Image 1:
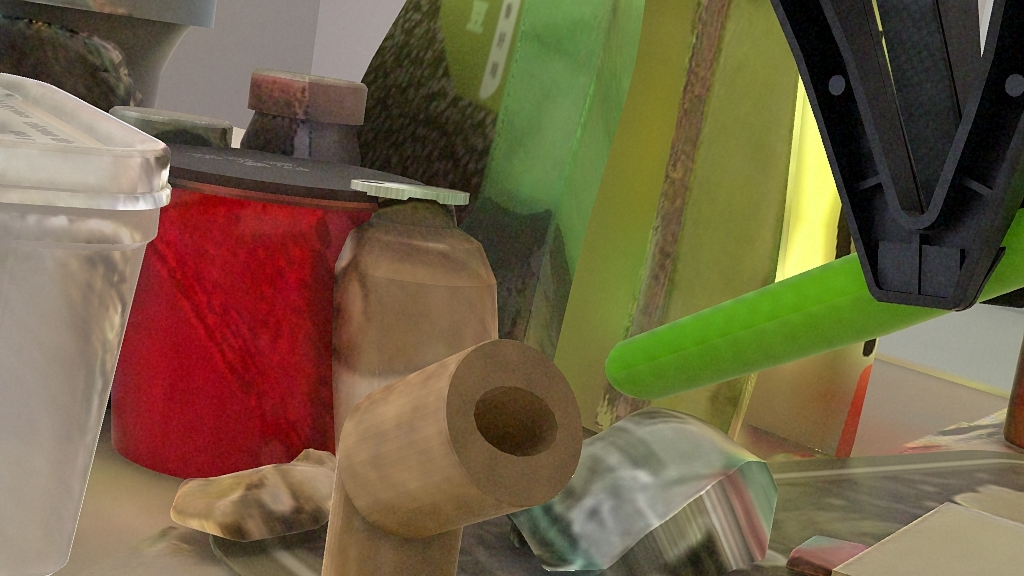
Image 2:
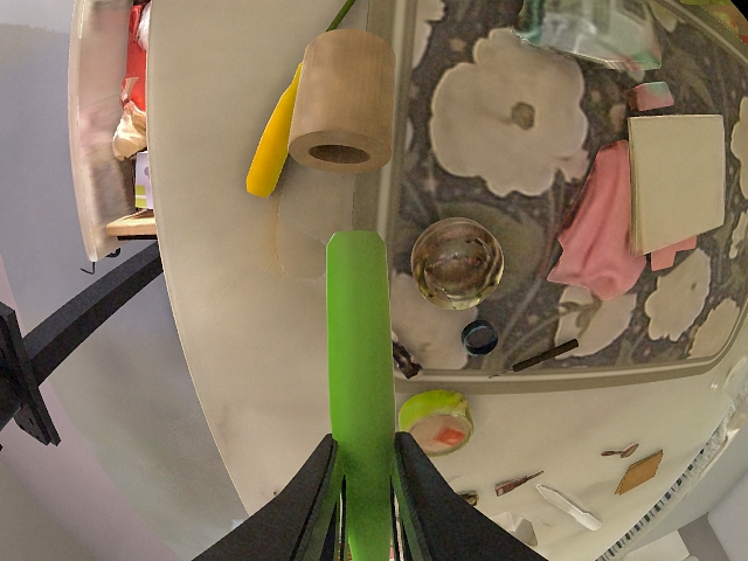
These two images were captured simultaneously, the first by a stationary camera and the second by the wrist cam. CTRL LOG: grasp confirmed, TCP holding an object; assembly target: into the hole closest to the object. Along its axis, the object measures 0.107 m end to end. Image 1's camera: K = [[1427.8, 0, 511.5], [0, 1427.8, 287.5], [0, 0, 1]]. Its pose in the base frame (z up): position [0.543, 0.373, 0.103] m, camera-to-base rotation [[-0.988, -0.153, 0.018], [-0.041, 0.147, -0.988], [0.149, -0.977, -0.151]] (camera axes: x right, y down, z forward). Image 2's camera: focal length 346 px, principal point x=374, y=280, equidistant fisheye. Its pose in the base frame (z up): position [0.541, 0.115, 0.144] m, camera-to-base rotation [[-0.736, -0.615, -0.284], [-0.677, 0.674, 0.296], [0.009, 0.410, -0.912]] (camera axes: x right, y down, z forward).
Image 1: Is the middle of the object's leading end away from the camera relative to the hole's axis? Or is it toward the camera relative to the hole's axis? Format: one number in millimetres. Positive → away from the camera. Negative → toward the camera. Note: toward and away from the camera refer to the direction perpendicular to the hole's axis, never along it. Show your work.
Image 1: leading end at x=629, y=374, hole at x=516, y=421
Image 2: leading end at x=355, y=233, hole at x=339, y=154
Let g be the gap along the axis, d the offset away from image 1's camera, and s the offset downward in image 1
s ≈ -1.0 mm
In image 1 it looks 20.5 mm out along the axis: 0.62 g + 0.78 d = 20.5
In image 2 it looks 20.5 mm out along the axis: 0.91 g - 0.14 d + 0.4 s = 20.5
Solving: g = 24.1 mm, d = 7.2 mm
Answer: 7.2
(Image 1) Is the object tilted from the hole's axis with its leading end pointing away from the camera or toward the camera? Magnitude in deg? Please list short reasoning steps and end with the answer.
Leading end at x=629, y=374
50 mm back along its center line: x=879, y=291
If it were straight, that would be at x=858, y=290
The difference has a component of 20.4 px away from the camera
At about 4.3 px/mm, that's 20.4 / 4.3 = 4.7 mm
Its back end leans asin(4.7 / 50) = 5° that way, so its leading end points toward the camera
Answer: 5° toward
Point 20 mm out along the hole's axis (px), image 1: x=586, y=395
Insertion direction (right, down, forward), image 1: [-0.58, 0.28, 0.76]
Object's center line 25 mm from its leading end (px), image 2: x=359, y=328
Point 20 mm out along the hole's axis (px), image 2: x=333, y=219
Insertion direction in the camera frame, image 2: [0.06, -1.00, 0.08]
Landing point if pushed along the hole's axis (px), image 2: x=361, y=151
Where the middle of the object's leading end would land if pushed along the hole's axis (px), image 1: x=543, y=405
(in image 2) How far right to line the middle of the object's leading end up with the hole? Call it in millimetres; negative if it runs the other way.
-6.4
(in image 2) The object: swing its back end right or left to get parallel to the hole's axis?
Left
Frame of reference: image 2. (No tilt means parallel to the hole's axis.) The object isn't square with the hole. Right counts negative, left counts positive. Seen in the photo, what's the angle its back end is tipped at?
-6°
